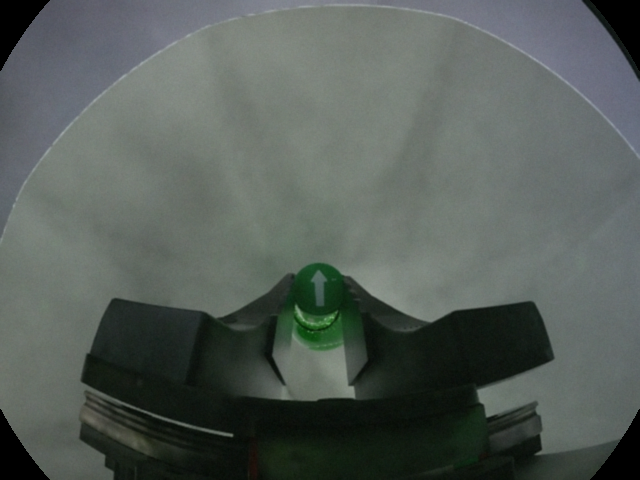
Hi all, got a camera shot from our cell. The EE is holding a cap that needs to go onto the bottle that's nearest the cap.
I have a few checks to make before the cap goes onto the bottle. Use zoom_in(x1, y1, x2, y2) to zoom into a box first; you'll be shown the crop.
zoom_in(250, 220, 370, 340)
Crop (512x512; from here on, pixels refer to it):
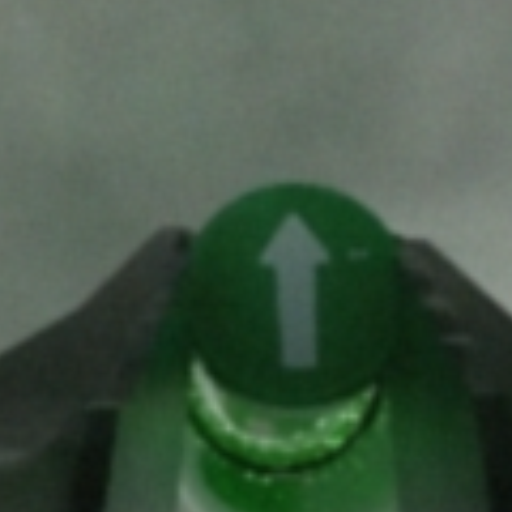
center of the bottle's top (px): (273, 361)
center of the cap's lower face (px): (293, 309)
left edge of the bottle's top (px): (183, 361)
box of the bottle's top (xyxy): [185, 274, 363, 450]
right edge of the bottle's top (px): (364, 360)
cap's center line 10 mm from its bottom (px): (295, 295)
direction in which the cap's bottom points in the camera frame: [-0.03, 0.38, 0.92]
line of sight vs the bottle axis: 10 deg

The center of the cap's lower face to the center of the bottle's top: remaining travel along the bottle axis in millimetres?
Can't tell exactly when looking along the axis: probably 0 to 9 mm. A side view would settle it.
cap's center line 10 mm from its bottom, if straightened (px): (287, 294)
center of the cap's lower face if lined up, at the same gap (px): (271, 358)

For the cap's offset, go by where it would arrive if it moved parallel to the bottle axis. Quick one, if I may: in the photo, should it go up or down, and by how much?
Down, 6.8 mm

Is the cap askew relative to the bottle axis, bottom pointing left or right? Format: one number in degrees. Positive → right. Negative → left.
-6

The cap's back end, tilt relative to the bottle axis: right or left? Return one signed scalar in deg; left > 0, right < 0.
-6
